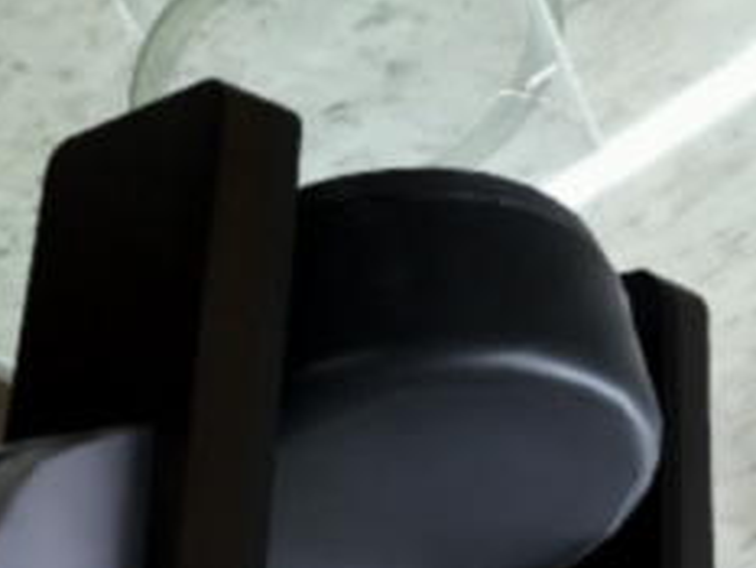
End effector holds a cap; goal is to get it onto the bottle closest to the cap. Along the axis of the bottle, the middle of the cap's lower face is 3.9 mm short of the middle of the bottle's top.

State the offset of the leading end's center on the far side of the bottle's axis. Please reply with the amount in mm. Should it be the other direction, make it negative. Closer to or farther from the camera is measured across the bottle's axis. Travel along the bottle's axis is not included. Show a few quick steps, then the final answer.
Leading end at (363, 330), bottle at (429, 236)
Gap along the axis ≈ 3.9 mm
Pushed straight on, it lands at (348, 291)
Its miss has a component of 21.5 px away from the camera
Scale that way ≈ 7.56 px/mm
Offset = 21.5 / 7.56 = 2.8 mm
Answer: 2.8

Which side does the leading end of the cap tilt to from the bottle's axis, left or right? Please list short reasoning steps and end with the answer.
Leading end at (363, 330)
10 mm back along its center line: (391, 441)
If it were straight, that would be at (403, 436)
The difference has a component of 13.0 px left
At about 13.44 px/mm, that's 13.0 / 13.44 = 1.0 mm
Its tail end leans asin(1.0 / 10) = 6° that way, so its leading end points right
Answer: Right

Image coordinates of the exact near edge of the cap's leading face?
(297, 182)

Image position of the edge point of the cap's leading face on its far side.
(417, 450)

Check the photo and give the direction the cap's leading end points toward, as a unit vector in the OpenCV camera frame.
[-0.16, -0.67, 0.72]

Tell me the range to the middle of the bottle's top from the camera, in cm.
13.8 cm

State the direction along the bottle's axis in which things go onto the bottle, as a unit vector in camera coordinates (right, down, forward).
[-0.25, -0.63, 0.73]
